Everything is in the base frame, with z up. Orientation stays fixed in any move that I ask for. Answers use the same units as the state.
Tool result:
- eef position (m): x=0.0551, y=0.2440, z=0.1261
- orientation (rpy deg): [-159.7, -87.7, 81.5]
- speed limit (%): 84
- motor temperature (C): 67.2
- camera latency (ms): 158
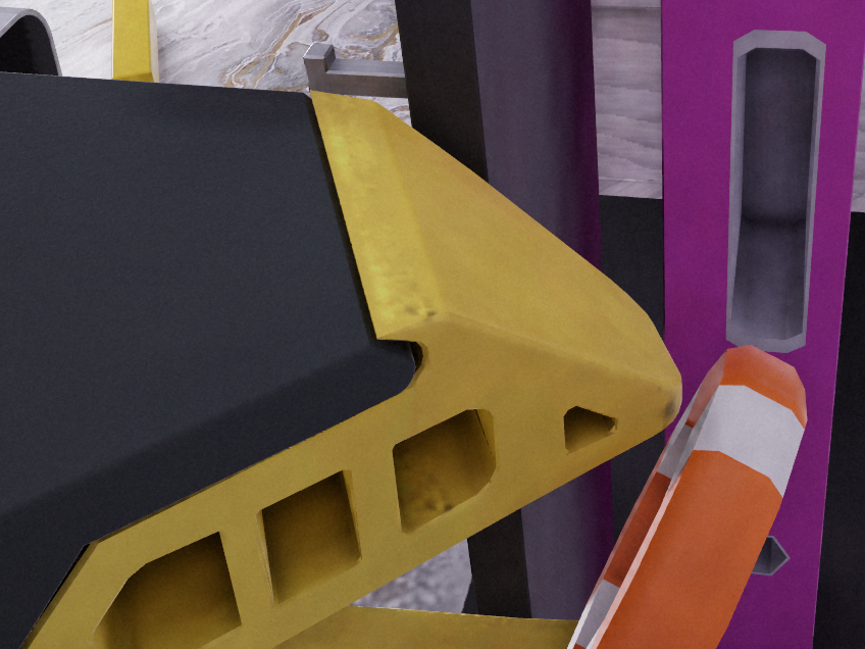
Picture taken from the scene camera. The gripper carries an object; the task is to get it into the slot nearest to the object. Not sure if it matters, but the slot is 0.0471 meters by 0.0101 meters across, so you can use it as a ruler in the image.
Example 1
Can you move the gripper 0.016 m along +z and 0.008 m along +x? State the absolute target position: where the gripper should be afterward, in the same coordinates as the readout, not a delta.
x=0.0631, y=0.2440, z=0.1421
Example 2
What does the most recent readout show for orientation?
[-159.7, -87.7, 81.5]
